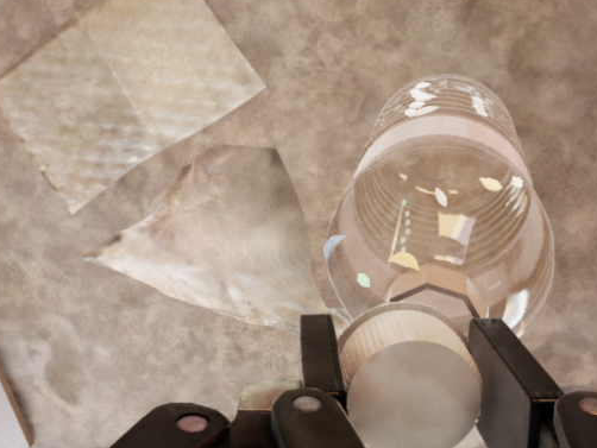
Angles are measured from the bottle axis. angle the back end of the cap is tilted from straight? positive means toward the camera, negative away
+5°

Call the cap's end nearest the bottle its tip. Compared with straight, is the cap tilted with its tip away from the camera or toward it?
It's tilted with its tip away from the camera.

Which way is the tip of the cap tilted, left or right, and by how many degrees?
Left, 13 degrees

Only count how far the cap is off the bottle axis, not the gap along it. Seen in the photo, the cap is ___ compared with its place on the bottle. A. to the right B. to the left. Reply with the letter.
B

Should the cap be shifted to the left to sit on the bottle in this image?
No

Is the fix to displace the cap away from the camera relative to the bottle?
No
